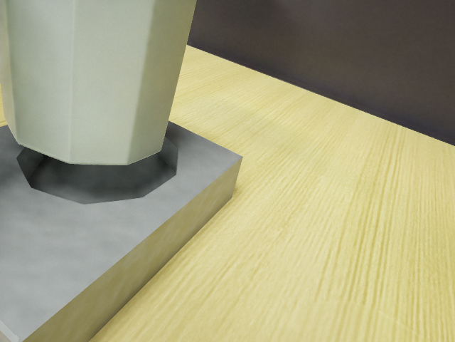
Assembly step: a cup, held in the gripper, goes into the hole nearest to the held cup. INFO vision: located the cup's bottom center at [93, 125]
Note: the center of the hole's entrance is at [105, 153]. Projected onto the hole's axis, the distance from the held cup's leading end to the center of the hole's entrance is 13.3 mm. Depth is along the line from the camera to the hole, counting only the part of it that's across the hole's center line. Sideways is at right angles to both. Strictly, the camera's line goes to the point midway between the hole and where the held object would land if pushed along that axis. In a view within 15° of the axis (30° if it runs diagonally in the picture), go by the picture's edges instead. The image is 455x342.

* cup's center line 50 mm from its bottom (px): [101, 33]
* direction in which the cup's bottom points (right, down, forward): [-0.30, 0.81, 0.51]
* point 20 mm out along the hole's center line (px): [104, 122]
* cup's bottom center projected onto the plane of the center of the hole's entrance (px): [95, 145]
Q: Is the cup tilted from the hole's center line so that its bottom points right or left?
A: left
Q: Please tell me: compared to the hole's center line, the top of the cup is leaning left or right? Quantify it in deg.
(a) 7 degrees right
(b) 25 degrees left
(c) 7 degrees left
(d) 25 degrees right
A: a
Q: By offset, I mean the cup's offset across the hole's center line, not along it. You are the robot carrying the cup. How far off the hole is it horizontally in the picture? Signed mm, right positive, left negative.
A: -6 mm
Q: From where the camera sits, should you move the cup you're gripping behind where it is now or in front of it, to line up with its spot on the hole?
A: In front
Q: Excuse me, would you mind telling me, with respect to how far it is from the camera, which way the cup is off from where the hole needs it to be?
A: Too far from the camera
